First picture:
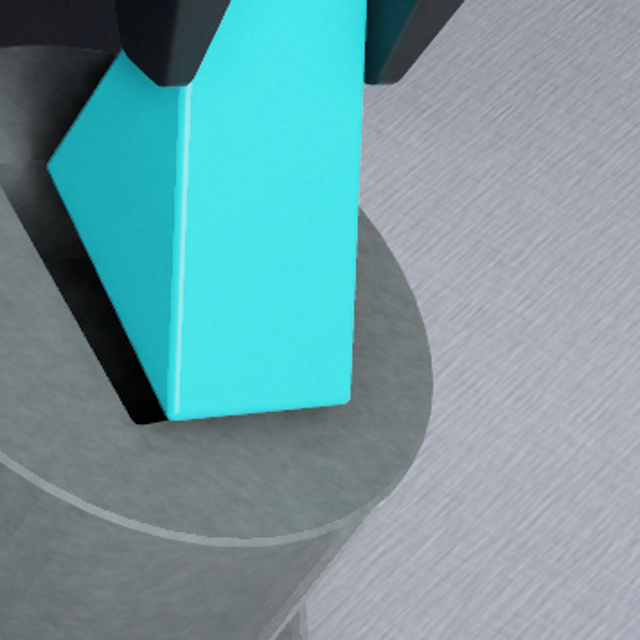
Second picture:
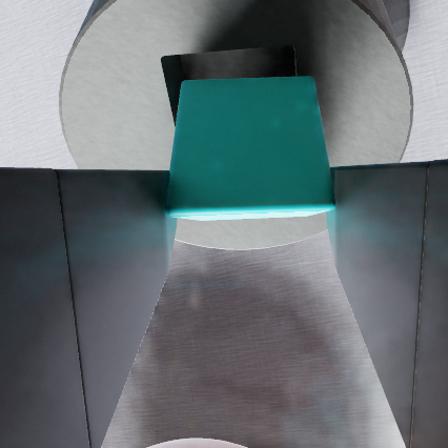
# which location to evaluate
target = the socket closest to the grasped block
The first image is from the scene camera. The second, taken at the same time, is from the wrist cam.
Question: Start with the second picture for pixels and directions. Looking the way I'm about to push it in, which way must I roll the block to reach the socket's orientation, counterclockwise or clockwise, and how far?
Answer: Counterclockwise, 4°.
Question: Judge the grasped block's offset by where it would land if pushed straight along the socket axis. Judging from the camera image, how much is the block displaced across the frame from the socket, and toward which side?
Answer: 3.1 mm toward the right
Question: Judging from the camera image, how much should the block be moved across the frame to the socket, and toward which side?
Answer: 3.1 mm toward the left
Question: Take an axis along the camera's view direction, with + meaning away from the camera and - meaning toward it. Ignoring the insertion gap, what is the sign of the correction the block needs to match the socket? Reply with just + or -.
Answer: -
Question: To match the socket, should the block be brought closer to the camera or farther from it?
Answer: Closer
